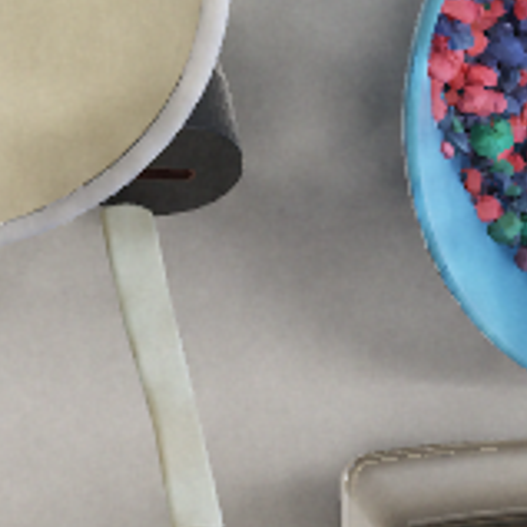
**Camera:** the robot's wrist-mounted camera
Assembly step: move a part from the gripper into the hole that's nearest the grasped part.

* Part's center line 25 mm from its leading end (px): (139, 289)
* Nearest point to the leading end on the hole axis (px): (165, 192)

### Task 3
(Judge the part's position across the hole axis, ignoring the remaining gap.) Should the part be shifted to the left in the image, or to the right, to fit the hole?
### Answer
It should be shifted to the right.
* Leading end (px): (124, 206)

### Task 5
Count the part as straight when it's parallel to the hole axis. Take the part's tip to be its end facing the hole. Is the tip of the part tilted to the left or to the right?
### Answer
The tip is tilted to the left.

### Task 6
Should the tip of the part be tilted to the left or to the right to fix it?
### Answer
The tip should be tilted to the right.

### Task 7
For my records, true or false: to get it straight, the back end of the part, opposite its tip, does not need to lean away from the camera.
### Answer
False

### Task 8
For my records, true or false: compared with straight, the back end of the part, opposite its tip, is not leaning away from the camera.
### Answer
True
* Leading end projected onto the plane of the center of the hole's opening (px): (121, 187)
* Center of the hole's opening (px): (162, 174)

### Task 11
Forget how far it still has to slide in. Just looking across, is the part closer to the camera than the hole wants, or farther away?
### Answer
farther away

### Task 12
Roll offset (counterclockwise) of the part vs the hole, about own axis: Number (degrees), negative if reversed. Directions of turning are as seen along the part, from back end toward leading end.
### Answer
-1.6
